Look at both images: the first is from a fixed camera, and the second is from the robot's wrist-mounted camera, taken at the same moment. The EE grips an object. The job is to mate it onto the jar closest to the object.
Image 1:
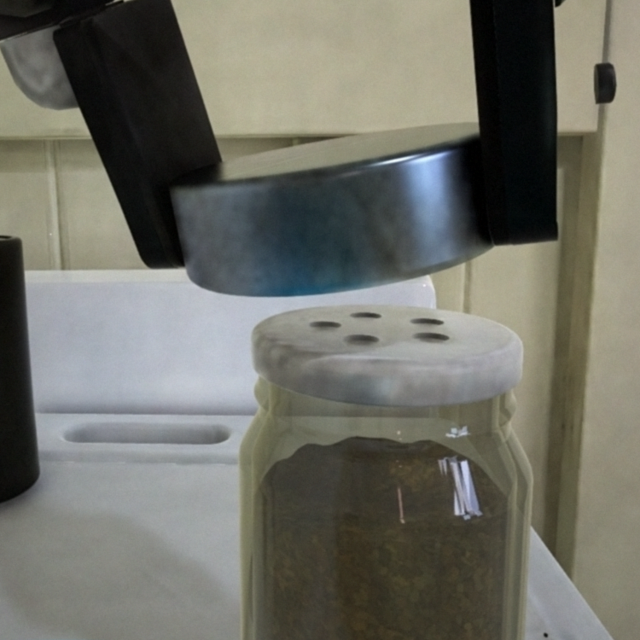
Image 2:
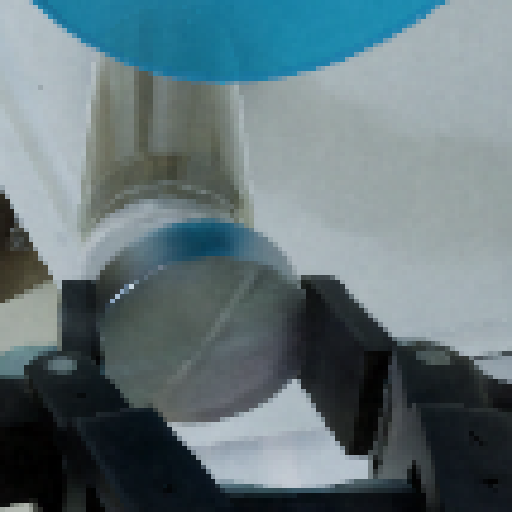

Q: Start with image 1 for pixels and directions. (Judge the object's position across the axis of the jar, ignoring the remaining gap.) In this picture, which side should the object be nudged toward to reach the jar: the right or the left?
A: It should be nudged toward the right.

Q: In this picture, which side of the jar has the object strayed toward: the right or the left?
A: It has strayed toward the left.

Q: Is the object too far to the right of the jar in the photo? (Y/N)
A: N

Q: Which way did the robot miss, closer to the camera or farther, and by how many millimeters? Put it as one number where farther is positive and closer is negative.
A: -1.9 mm

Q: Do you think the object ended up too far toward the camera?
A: Yes

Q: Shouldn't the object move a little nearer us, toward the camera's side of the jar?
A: No

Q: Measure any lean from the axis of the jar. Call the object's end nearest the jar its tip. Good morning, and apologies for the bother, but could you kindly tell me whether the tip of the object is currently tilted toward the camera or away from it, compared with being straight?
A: Away

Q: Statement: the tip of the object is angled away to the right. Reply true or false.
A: true

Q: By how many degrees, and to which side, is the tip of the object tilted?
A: 8° to the right
